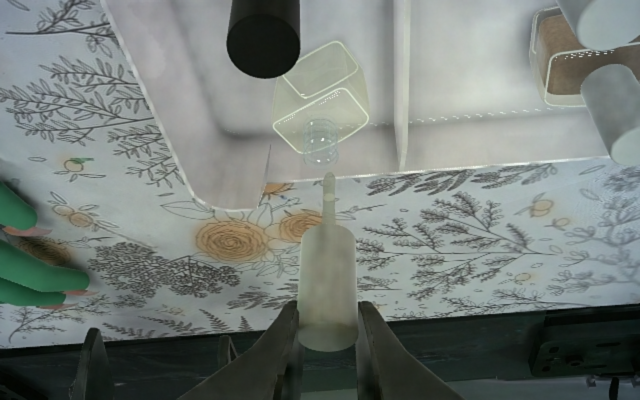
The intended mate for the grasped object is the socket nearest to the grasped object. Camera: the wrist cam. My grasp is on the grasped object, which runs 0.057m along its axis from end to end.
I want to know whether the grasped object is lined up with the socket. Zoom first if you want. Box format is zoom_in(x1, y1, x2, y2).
zoom_in(260, 90, 410, 240)
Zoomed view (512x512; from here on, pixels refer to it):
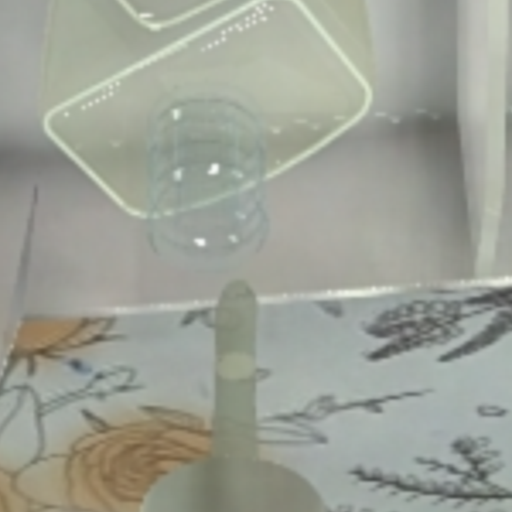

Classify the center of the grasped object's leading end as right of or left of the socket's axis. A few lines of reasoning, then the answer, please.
Leading end at [236, 287], socket at [207, 236]
Gap along the axis ≈ 4.0 mm
Pushed straight in, it lands at [235, 256]
Its miss has a component of 28.5 px right
Scale that way ≈ 10.65 px/mm
Offset = 28.5 / 10.65 = 2.7 mm
=> right

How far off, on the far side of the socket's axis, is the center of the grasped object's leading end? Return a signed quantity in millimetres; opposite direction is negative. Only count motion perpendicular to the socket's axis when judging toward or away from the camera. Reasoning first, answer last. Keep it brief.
Leading end at [236, 287], socket at [207, 236]
Gap along the axis ≈ 4.0 mm
Pushed straight in, it lands at [235, 256]
Its miss has a component of 20.0 px farther from the camera
Scale that way ≈ 7.33 px/mm
Offset = 20.0 / 7.33 = 2.7 mm
=> 2.7

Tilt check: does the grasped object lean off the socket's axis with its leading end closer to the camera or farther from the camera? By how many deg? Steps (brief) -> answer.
If it were straight, the grasped object would be seen about 48° from end-on
It's seen about 44° from end-on
Its tail end leans 48 - 44 = 4° closer to the camera, so its leading end points farther from the camera
=> 4 degrees farther
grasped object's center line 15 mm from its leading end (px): [234, 407]
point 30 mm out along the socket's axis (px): [208, 499]
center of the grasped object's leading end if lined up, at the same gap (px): [207, 268]
